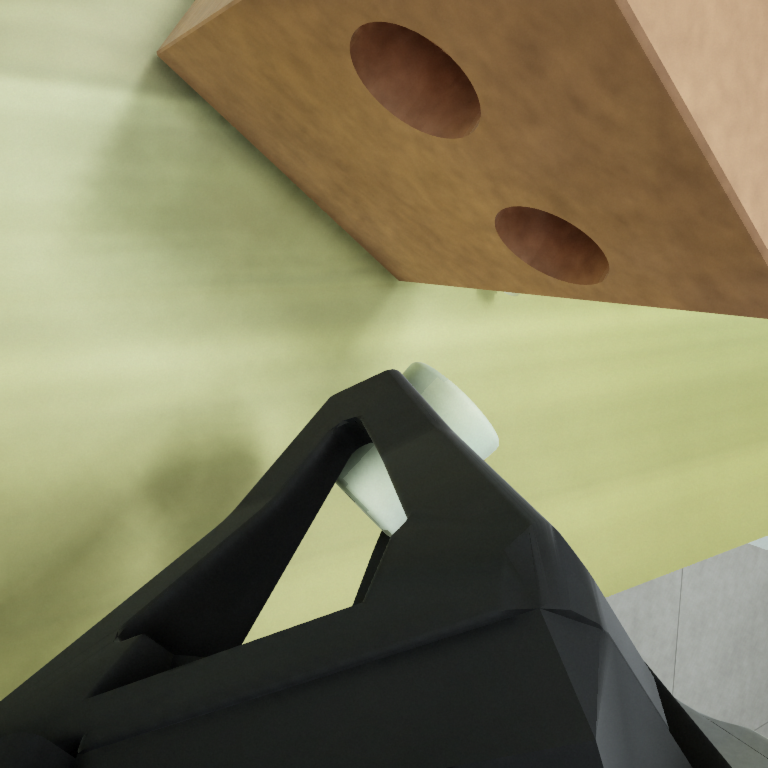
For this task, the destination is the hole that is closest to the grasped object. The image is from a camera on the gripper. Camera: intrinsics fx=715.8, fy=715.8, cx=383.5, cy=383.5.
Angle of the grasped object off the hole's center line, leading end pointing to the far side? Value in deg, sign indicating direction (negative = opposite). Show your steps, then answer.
If it were straight, the grasped object would be seen about 78° from end-on
It's seen about 78° from end-on
Its rear end leans 78 - 78 = 0°
Answer: 0
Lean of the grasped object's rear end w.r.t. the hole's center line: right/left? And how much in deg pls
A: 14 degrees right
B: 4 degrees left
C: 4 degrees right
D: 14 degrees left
D
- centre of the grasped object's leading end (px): [456, 402]
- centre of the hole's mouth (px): [550, 247]
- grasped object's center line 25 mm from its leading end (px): [359, 501]
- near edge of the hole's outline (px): [566, 220]
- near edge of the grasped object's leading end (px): [464, 390]
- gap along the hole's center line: 35.0 mm
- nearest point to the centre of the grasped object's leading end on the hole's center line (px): [458, 403]
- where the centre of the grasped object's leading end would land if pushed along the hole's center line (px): [548, 247]
